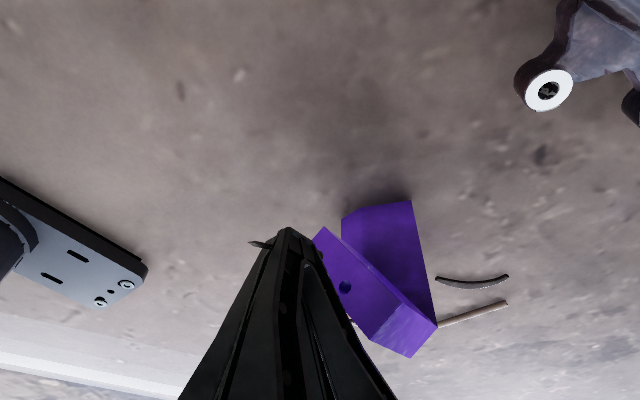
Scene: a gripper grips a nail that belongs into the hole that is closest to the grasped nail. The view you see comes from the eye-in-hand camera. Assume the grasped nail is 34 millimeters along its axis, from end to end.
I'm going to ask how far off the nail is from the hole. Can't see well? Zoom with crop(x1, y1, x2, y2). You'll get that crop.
crop(250, 140, 450, 340)
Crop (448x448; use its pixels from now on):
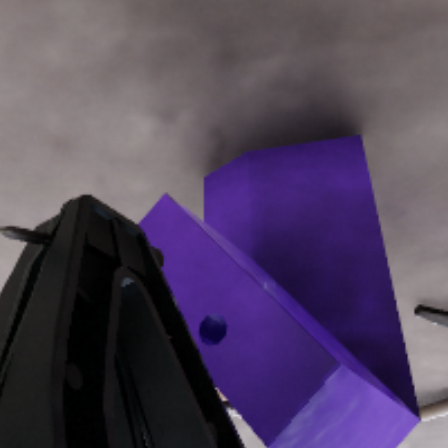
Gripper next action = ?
Swing the nail's tail end 12.2° toward the top of the picture and 9.0° to the far side, pivoting on its leading end. Move the nail 4.2 mm toward the bottom of the picture and 6.0 mm to the far side. Then guide it straight in.
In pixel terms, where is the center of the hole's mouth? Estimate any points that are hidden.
x=212, y=329
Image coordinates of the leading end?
x=152, y=260
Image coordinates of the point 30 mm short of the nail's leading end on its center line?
x=16, y=233
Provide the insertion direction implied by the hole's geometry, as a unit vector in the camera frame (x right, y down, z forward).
[0.55, 0.47, 0.69]
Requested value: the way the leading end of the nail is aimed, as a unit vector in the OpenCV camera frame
[0.55, 0.23, 0.81]
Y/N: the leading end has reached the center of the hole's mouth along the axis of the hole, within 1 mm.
No
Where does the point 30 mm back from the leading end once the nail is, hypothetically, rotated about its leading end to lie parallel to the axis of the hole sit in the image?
x=19, y=173
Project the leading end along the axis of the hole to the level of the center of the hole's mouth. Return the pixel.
x=248, y=324
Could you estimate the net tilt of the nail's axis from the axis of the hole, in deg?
15.2°
